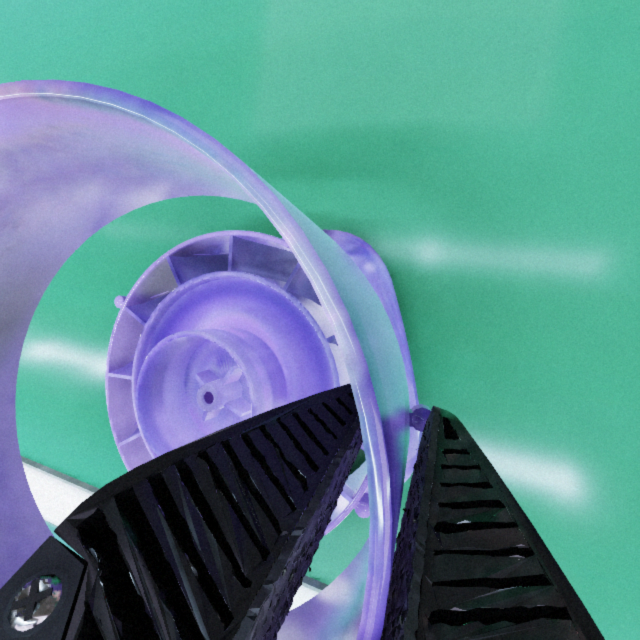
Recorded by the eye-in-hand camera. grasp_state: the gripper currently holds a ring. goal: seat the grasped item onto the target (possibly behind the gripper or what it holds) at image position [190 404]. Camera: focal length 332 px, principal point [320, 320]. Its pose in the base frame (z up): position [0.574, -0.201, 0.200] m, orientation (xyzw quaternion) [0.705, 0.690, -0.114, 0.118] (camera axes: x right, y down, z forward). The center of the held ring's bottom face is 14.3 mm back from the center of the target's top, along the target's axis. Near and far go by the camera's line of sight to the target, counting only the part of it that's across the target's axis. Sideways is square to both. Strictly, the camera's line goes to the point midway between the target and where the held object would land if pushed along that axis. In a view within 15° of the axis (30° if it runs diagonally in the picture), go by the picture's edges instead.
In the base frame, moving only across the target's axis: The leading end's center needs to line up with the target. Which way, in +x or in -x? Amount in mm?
3.9 mm +x
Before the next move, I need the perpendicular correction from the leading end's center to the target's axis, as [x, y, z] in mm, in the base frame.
[3.9, -9.6, 0.0]
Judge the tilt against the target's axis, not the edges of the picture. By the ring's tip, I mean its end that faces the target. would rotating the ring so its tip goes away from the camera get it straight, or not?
no
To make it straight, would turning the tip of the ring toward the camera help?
Yes
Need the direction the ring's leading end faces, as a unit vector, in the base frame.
[0.04, -0.13, -0.99]
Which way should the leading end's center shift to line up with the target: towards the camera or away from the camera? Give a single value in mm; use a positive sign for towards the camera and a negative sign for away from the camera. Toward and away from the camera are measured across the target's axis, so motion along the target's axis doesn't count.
-10.3
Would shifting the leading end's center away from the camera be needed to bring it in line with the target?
Yes
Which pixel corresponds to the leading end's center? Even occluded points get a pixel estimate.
[183, 405]
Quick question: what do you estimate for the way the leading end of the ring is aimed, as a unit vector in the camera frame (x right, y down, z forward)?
[0.20, 0.04, 0.98]
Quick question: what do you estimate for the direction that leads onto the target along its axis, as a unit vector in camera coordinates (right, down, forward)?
[0.32, -0.01, 0.95]
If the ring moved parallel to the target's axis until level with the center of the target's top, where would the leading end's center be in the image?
[214, 394]
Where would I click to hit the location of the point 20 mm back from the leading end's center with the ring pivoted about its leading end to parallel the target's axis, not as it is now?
[122, 426]
